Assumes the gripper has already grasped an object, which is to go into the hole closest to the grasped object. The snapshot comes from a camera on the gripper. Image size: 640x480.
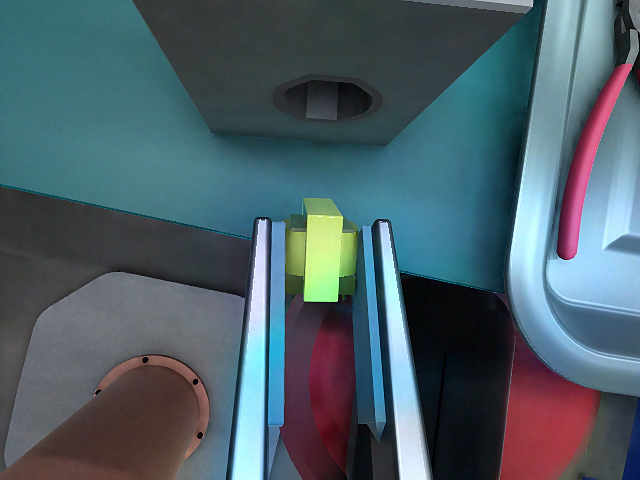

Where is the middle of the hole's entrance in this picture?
(326, 102)
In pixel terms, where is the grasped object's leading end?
(320, 205)
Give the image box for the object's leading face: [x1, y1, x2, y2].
[302, 197, 343, 216]
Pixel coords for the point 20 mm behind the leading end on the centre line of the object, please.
(316, 282)
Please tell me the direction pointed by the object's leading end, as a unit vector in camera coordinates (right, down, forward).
[0.05, -0.97, -0.24]
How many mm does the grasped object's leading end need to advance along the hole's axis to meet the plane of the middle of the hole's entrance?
27 mm
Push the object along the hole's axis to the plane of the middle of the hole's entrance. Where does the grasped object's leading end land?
(326, 99)
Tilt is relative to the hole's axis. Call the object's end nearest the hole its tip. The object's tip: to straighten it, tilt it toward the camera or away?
Away, by 15°.
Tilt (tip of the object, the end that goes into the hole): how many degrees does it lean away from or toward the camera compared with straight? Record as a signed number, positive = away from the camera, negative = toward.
-15°
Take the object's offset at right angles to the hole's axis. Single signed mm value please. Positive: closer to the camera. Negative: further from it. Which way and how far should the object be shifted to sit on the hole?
-2
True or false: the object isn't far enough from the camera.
True
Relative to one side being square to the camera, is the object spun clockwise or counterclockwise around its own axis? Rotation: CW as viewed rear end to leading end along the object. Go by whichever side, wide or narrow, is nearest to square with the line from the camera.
clockwise
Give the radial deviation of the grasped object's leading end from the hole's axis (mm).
2 mm
